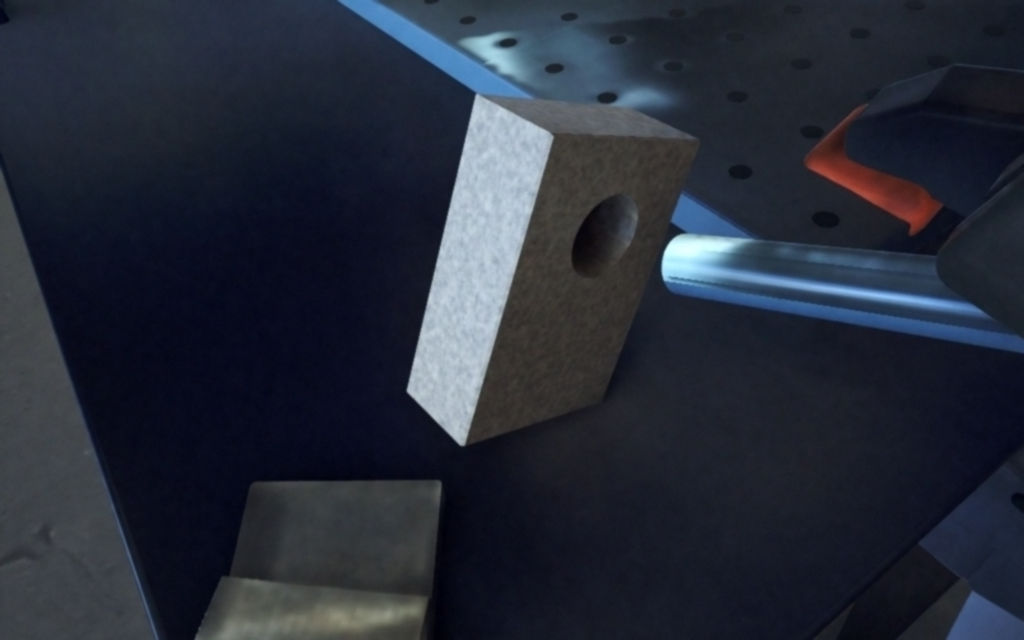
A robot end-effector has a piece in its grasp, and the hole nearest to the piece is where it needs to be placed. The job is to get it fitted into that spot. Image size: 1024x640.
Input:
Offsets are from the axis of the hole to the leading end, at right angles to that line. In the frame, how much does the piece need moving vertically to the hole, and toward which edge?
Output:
2.6 mm, toward the bottom edge

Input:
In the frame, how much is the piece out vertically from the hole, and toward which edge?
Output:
2.6 mm, toward the top edge

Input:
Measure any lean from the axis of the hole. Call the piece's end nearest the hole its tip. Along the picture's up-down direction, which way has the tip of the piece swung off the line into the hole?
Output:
Downward

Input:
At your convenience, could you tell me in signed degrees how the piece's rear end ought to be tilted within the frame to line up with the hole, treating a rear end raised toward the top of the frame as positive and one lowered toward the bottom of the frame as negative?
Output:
-18°

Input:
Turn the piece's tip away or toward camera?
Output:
toward

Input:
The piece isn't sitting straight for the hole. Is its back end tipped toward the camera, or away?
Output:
Toward

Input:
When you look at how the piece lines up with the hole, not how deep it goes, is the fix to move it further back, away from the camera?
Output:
No

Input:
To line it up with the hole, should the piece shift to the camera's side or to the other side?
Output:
the camera's side

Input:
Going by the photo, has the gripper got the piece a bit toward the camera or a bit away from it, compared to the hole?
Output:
A bit away from the camera, 5.1 mm.
